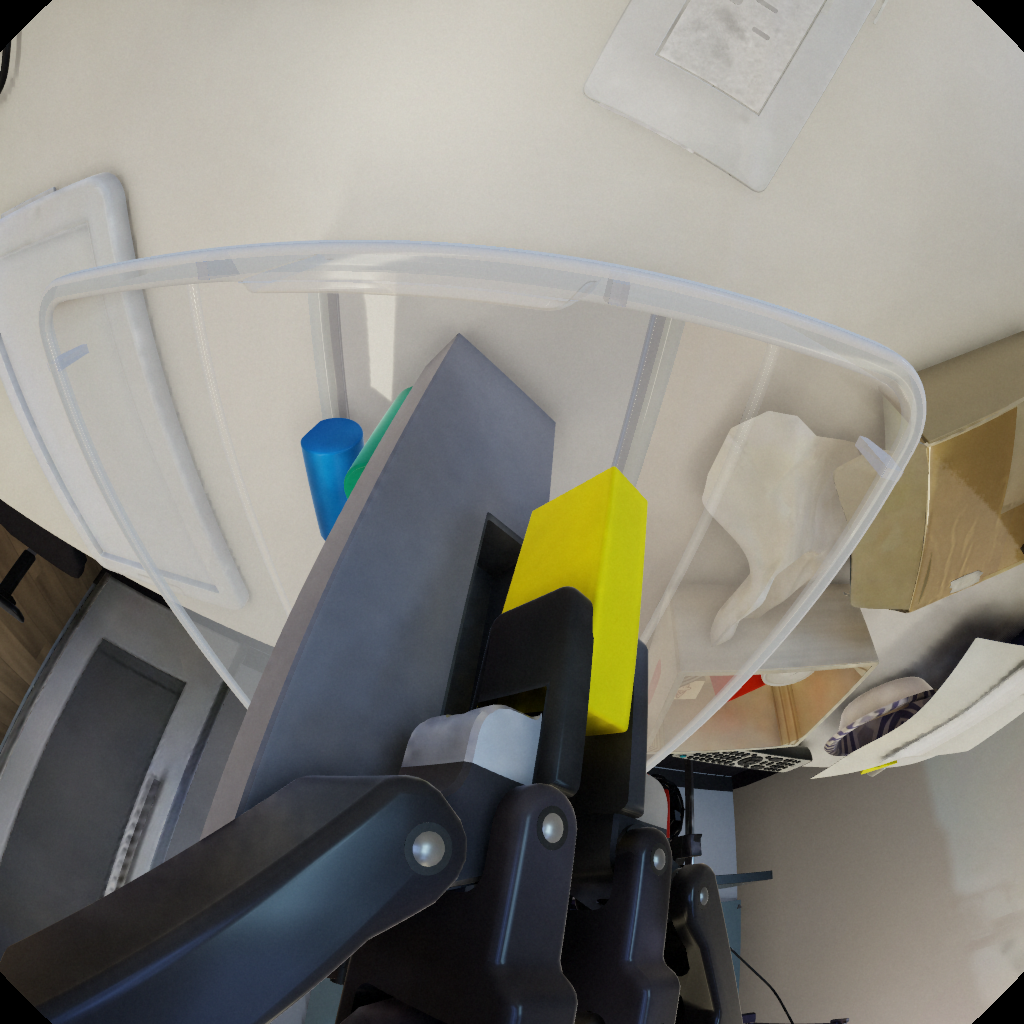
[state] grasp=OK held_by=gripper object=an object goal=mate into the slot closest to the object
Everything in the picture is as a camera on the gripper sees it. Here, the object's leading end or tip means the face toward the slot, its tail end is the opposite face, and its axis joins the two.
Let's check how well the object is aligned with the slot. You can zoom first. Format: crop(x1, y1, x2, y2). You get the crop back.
crop(340, 450, 810, 920)
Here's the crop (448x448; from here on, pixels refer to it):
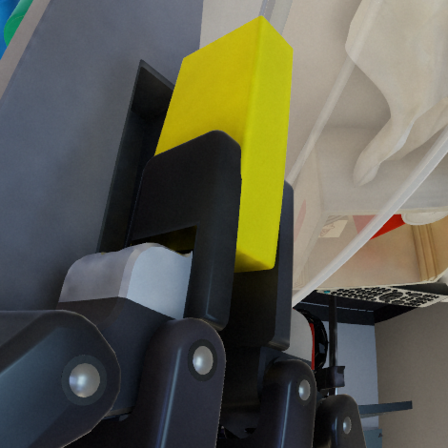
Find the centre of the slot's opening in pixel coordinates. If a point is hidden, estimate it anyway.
[148, 169]
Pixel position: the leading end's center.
[177, 158]
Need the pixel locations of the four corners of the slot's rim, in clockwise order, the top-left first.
[139, 64], [184, 99], [159, 298], [94, 271]
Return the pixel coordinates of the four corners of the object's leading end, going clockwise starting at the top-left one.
[181, 56], [215, 86], [170, 279], [122, 256]
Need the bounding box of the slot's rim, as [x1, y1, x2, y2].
[94, 64, 184, 298]
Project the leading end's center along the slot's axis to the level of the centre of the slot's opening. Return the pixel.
[154, 168]
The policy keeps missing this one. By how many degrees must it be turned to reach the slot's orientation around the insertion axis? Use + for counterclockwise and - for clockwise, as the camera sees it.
2°
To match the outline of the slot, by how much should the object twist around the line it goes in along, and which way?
Anticlockwise, 2°.
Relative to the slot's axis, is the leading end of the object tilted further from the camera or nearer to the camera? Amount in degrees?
6° further
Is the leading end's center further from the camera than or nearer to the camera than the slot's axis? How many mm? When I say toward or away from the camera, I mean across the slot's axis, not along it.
3 mm further
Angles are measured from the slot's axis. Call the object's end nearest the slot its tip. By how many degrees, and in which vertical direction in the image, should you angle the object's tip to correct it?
5° down
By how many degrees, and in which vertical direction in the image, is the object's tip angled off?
5° up
